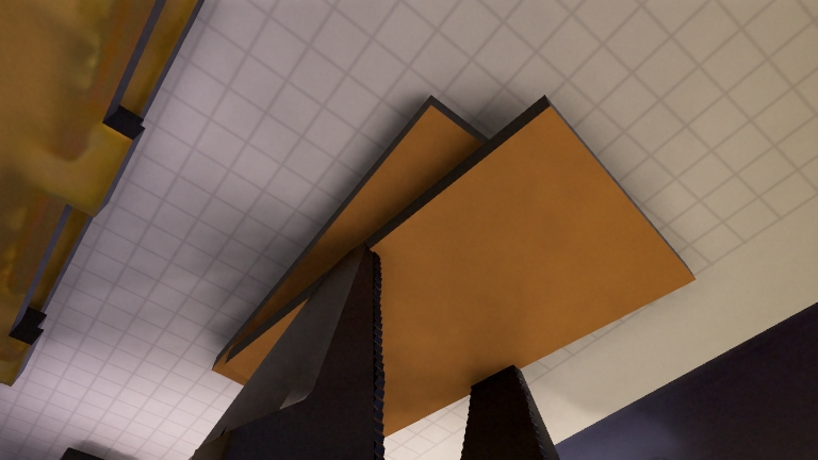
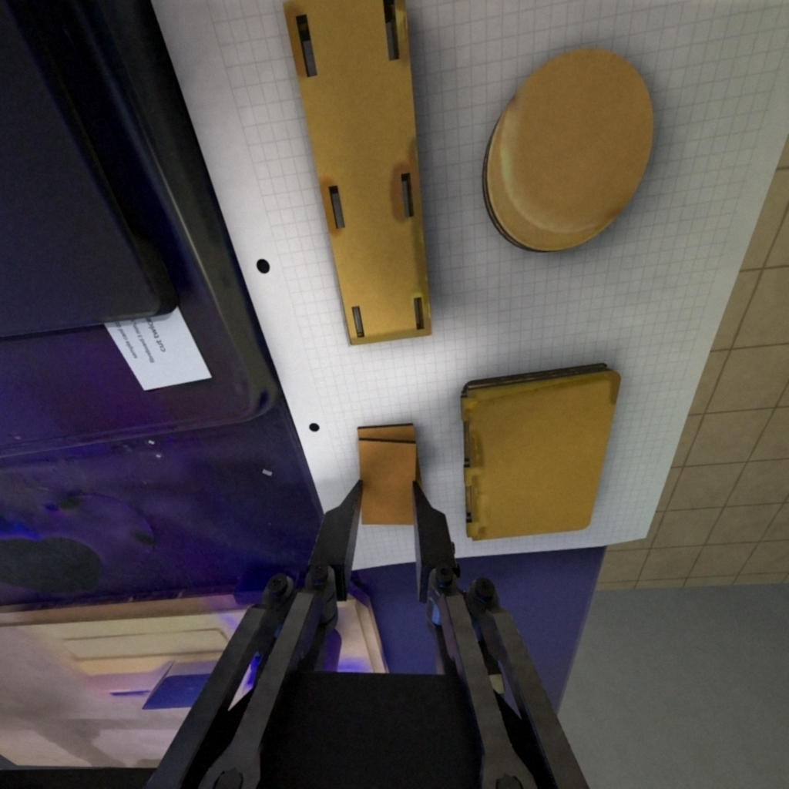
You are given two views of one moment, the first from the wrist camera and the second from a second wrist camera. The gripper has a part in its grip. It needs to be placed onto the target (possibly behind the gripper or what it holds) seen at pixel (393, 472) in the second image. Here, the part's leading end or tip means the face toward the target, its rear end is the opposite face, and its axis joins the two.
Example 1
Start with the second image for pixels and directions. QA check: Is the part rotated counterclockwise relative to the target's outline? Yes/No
No
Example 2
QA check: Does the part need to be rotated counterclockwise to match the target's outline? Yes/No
Yes
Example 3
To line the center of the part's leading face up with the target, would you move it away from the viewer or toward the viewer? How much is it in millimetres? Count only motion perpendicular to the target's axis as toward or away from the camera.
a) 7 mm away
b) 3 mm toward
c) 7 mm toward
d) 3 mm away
c
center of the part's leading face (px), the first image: (431, 308)
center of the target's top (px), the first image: (383, 315)
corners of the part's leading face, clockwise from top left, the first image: (216, 347), (550, 92), (685, 265), (363, 434)
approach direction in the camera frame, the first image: [0.03, -0.59, 0.80]
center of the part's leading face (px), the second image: (388, 483)
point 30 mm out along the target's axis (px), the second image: (393, 514)
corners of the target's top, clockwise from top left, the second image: (356, 429), (416, 423), (425, 509), (374, 513)
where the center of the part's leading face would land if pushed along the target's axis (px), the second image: (388, 481)
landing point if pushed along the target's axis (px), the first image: (431, 303)
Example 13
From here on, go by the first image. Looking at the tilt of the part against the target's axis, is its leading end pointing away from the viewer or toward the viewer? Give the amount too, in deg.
0°
